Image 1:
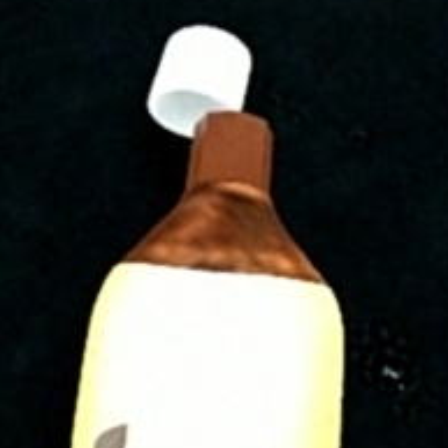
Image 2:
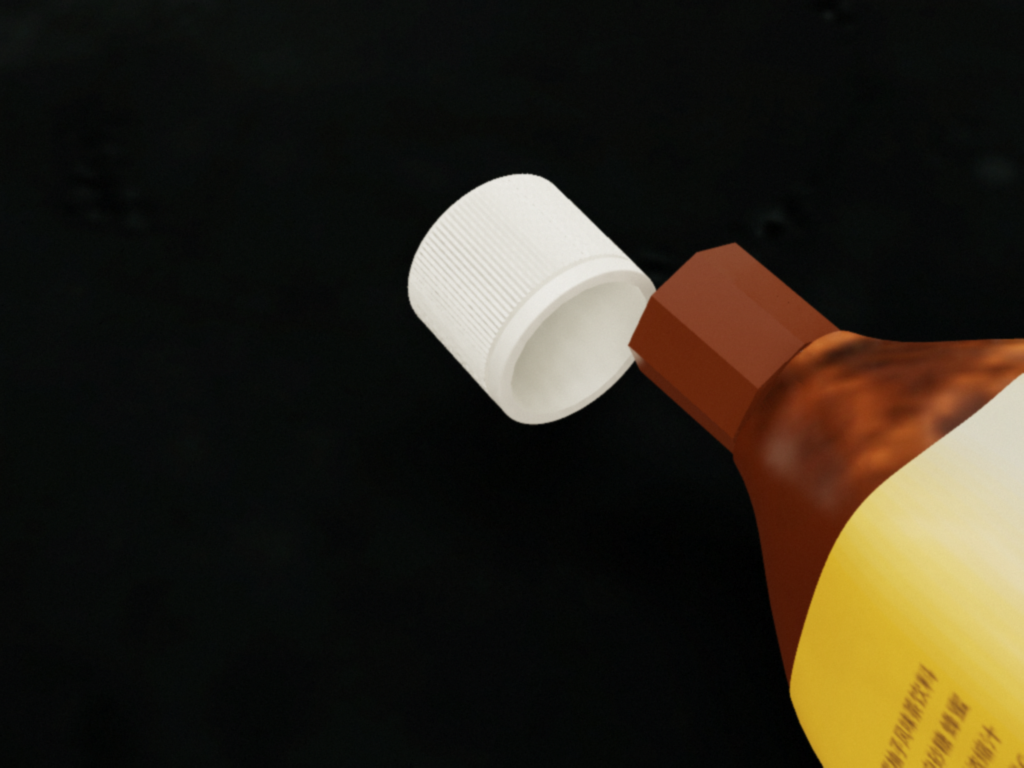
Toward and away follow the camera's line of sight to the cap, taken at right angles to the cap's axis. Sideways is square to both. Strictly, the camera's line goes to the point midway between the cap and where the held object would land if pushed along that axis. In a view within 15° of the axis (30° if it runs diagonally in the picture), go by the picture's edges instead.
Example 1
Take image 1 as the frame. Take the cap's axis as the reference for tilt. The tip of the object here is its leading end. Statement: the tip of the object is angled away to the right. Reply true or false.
false

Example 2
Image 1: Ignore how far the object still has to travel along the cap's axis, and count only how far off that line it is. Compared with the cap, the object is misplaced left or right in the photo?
Right

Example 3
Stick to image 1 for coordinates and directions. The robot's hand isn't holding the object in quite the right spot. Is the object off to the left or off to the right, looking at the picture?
It's off to the right.

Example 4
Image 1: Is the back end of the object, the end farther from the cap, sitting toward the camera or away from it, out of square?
Away from it

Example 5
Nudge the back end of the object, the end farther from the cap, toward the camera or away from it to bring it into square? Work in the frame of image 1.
Toward the camera

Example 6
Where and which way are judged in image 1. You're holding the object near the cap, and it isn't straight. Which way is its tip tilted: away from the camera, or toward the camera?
toward

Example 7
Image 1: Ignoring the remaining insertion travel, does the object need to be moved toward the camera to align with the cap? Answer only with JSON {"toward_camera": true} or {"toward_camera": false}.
{"toward_camera": false}

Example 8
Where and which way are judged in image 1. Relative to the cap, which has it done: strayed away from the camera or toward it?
toward
